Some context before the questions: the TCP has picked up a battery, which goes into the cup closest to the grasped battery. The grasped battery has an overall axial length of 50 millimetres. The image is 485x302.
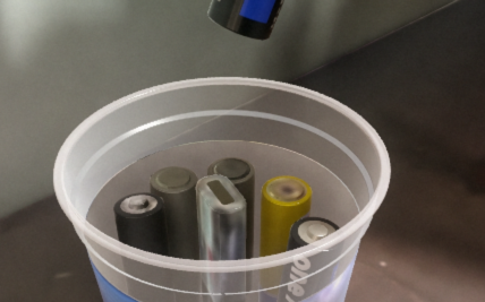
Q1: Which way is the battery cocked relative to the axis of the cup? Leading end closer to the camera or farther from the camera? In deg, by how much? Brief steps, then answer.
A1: If it were straight, the battery would be seen about 68° from end-on
It's seen about 79° from end-on
Its rear end leans 79 - 68 = 11° farther from the camera, so its leading end points closer to the camera
So: 11 degrees closer
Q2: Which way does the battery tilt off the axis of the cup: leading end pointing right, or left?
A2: Left
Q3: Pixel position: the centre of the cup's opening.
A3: (220, 152)
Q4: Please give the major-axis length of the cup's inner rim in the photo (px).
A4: 317
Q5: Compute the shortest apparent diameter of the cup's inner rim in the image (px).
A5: 179
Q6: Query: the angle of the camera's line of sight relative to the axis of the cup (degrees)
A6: 57
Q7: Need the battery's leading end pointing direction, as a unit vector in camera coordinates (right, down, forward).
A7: [-0.34, 0.81, 0.48]
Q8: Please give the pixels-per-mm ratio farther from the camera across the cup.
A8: 2.2
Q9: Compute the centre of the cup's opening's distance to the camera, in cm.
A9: 15.2 cm
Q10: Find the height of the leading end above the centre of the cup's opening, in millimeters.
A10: 31.4
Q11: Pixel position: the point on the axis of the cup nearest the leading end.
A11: (217, 29)
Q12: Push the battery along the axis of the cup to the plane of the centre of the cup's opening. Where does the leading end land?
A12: (237, 151)
